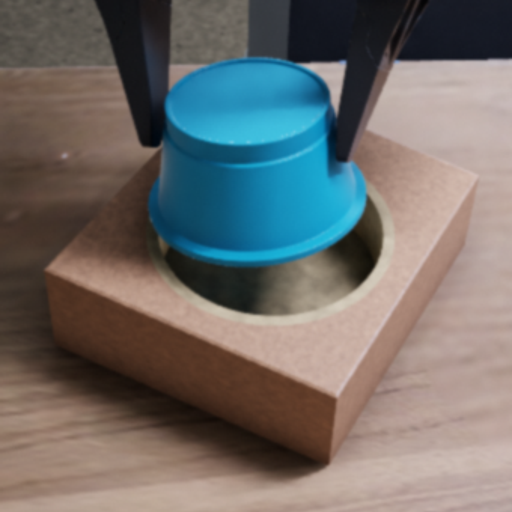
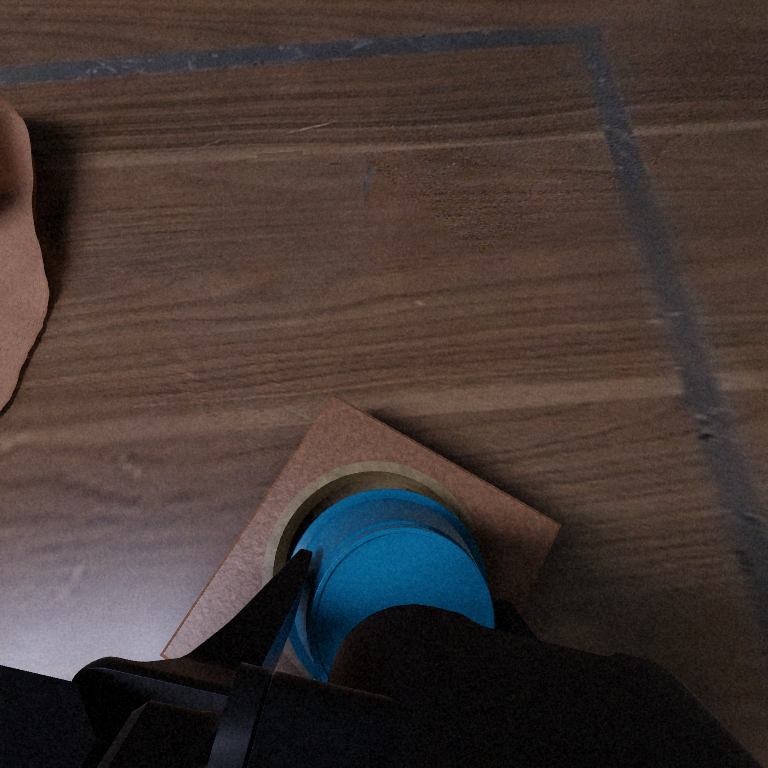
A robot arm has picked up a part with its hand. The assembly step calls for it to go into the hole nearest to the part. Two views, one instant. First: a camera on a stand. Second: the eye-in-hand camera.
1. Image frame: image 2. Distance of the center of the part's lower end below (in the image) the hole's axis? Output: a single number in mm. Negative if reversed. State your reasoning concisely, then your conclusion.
Leading end at (387, 592), hole at (374, 571)
Gap along the axis ≈ 8.0 mm
Pushed straight in, it lands at (386, 592)
Its miss has a component of 20.5 px toward the bottom of the picture
Scale that way ≈ 2.77 px/mm
Offset = 20.5 / 2.77 = 7.4 mm
=> 7.4
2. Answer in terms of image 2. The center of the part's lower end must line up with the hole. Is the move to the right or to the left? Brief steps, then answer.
Leading end at (387, 592), hole at (374, 571)
Gap along the axis ≈ 8.0 mm
Pushed straight in, it lands at (386, 592)
Its miss has a component of 12.8 px to the right
Scale that way ≈ 2.59 px/mm
Offset = 12.8 / 2.59 = 4.9 mm
=> Left
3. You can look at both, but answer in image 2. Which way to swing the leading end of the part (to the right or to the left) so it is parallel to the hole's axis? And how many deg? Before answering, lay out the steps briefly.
Leading end at (387, 592)
10 mm back along its center line: (390, 598)
If it were straight, that would be at (387, 593)
The difference has a component of 3.0 px to the right
At about 2.85 px/mm, that's 3.0 / 2.85 = 1.1 mm
Its tail end leans asin(1.1 / 10) = 6° that way, so its leading end points to the left
=> Right, 6°
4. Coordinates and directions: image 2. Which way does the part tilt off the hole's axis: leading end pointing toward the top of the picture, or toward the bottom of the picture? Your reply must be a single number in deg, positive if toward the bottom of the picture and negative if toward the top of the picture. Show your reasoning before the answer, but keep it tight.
Leading end at (387, 592)
10 mm back along its center line: (390, 598)
If it were straight, that would be at (387, 593)
The difference has a component of 5.3 px toward the bottom of the picture
At about 3.07 px/mm, that's 5.3 / 3.07 = 1.7 mm
Its tail end leans asin(1.7 / 10) = 10° that way, so its leading end points toward the top of the picture
=> -10
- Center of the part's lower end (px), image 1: (259, 199)
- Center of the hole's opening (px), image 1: (273, 229)
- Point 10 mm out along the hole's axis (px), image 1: (274, 210)
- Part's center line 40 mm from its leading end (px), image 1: (249, 105)
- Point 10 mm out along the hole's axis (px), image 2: (373, 571)
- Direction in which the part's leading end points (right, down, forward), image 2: [-0.11, 0.18, 0.98]
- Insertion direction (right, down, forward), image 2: [0.00, 0.35, 0.94]
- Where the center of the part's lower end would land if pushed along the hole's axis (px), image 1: (259, 214)
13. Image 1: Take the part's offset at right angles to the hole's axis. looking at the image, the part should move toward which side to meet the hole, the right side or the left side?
the right side
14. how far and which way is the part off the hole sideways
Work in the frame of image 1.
5.3 mm left
